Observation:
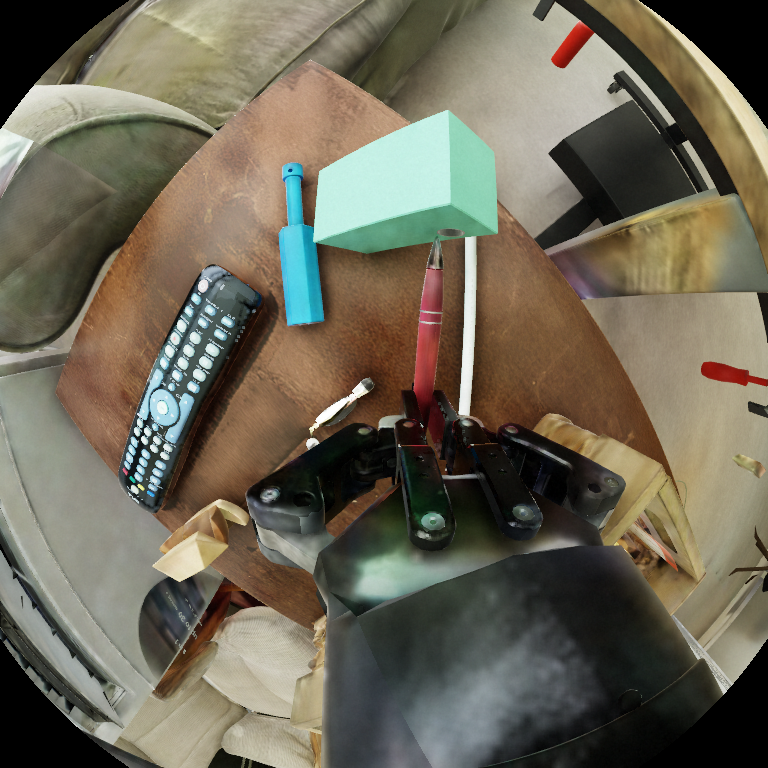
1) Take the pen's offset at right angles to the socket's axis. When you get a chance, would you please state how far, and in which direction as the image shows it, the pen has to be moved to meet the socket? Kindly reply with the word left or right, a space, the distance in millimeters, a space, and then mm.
right 6 mm
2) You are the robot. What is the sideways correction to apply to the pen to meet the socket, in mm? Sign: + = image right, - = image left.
+6 mm
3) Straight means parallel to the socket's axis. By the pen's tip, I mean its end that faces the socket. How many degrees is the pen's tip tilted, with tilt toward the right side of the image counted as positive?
3°
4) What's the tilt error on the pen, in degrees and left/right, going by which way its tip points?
3° right
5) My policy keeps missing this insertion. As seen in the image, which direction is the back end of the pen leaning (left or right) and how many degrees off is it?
Left, 3 degrees
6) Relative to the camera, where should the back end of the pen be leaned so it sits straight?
Toward the camera
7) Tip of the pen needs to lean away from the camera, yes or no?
Yes
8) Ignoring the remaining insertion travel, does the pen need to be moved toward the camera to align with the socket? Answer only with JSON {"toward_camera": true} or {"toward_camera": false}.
{"toward_camera": false}
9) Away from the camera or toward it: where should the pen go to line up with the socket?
Away from it
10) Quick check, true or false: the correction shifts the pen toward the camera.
False
